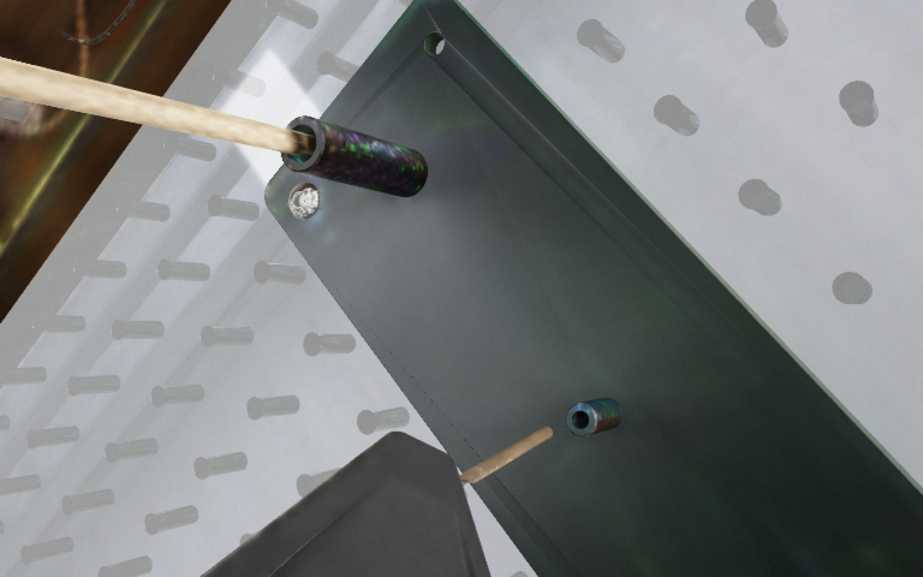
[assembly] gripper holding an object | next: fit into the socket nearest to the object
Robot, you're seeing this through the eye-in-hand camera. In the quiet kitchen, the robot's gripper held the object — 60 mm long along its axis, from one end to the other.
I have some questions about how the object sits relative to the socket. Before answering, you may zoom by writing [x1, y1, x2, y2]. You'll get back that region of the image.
[470, 370, 610, 510]
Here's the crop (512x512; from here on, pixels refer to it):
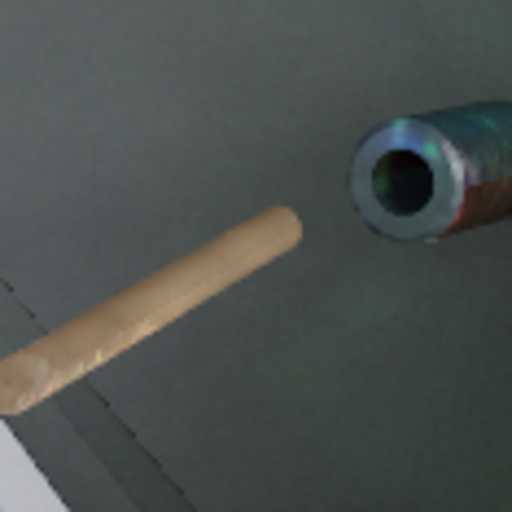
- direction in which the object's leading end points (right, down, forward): [0.47, -0.09, 0.88]
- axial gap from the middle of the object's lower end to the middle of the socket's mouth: 4.9 mm
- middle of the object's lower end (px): (282, 226)
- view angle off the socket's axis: 22°

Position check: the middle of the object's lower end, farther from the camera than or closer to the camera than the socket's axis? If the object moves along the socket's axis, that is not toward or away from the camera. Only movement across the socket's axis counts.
farther

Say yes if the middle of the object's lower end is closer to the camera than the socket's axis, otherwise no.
no

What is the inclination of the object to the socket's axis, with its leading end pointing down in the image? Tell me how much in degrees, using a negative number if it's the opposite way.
-7

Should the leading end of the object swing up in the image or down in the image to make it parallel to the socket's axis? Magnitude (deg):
down, 7°
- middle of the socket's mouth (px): (402, 182)
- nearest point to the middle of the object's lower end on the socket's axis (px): (366, 190)
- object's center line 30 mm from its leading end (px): (11, 387)
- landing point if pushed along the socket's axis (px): (319, 217)
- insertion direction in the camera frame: [0.49, 0.04, 0.87]
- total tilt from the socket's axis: 7°
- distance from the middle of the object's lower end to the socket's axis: 5.1 mm
